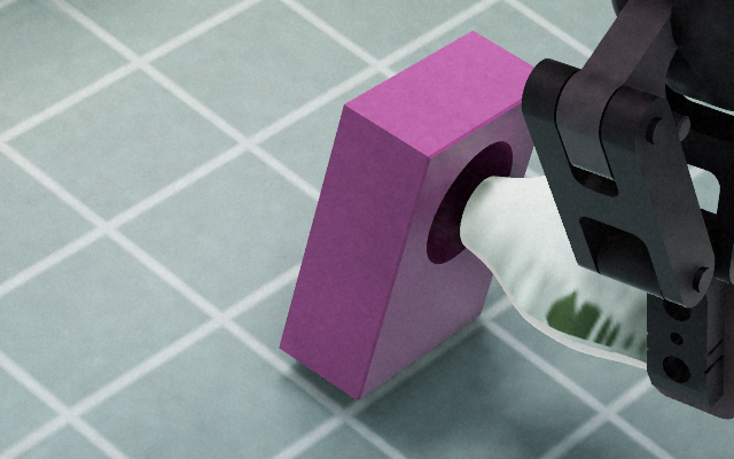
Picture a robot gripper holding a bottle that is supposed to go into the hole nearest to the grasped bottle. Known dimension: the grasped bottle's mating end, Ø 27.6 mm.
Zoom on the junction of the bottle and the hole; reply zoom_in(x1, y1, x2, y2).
zoom_in(360, 110, 630, 380)
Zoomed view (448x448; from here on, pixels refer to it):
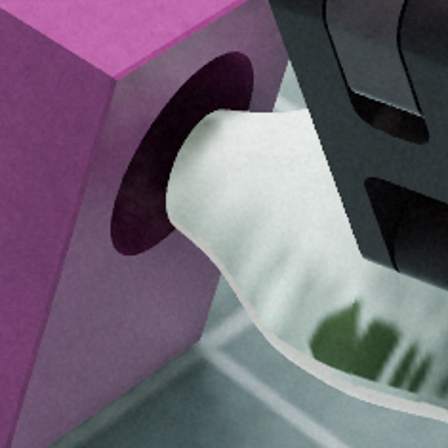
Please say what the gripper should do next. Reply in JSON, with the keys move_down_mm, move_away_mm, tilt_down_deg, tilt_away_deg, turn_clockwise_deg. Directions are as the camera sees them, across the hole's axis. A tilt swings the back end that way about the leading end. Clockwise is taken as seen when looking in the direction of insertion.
{"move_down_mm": -0.4, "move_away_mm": -2.9, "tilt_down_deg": 8, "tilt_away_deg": 6, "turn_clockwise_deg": 0}
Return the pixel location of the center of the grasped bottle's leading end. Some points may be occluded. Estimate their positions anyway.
(197, 167)
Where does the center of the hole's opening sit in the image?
(182, 154)
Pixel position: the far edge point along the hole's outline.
(217, 175)
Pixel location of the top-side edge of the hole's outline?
(245, 54)
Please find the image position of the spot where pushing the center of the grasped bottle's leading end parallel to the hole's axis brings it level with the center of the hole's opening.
(187, 161)
